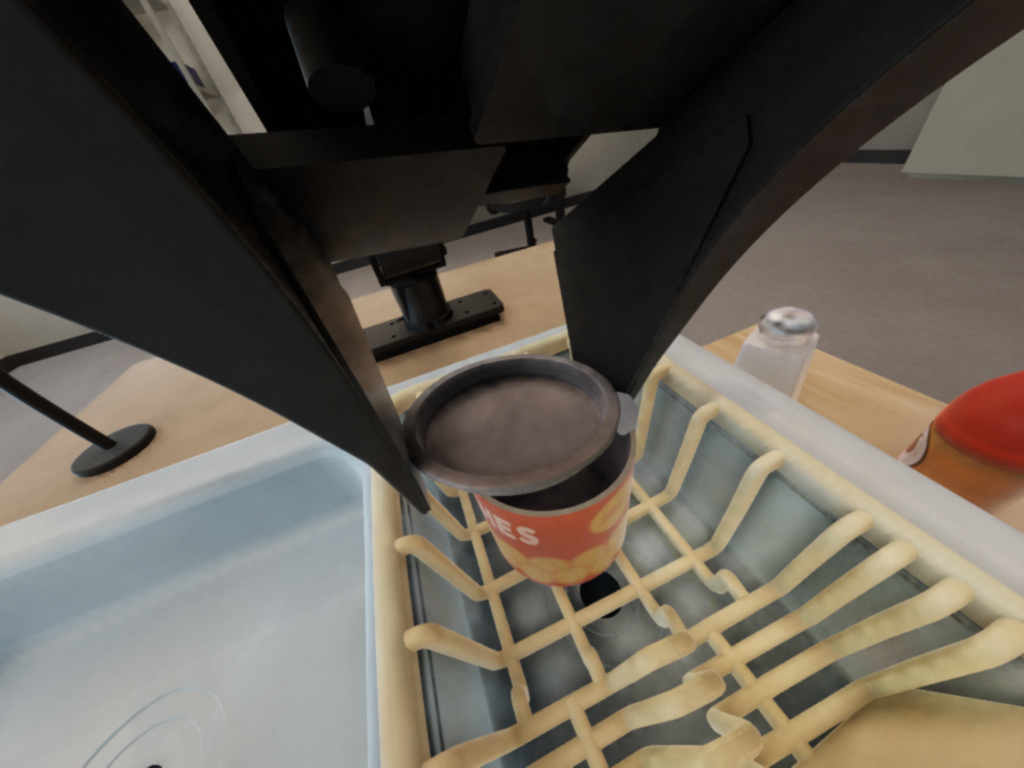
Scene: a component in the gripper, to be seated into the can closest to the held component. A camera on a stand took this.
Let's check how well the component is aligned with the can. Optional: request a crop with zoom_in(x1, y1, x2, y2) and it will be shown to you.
zoom_in(360, 190, 770, 600)
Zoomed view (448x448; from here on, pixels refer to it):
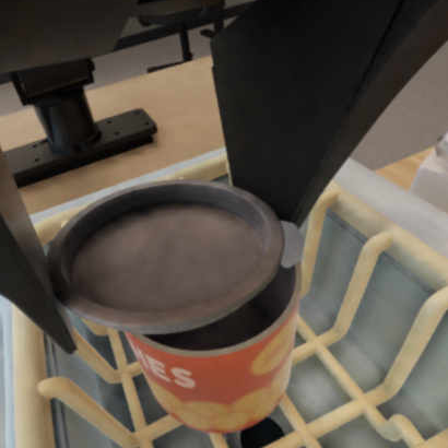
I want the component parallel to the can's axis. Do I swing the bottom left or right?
Right
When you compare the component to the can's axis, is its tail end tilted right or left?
Right
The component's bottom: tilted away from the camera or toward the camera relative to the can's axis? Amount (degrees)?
Toward, 7 degrees
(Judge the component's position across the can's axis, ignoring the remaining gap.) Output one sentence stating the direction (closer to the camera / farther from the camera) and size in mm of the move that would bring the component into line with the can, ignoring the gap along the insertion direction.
Move it 4 mm farther from the camera.
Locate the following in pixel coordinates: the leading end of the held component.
x=166, y=255
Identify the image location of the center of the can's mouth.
x=201, y=268
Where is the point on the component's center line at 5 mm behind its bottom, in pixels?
x=164, y=241
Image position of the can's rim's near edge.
x=222, y=351
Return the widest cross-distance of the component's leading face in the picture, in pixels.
199 px
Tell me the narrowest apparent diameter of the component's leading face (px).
127 px
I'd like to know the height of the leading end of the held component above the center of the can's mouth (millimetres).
13 mm
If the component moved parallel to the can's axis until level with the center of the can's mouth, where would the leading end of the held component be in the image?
x=173, y=283
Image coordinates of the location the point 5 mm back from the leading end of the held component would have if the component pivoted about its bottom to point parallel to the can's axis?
x=163, y=243
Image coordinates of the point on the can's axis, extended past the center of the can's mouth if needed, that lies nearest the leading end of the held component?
x=196, y=239
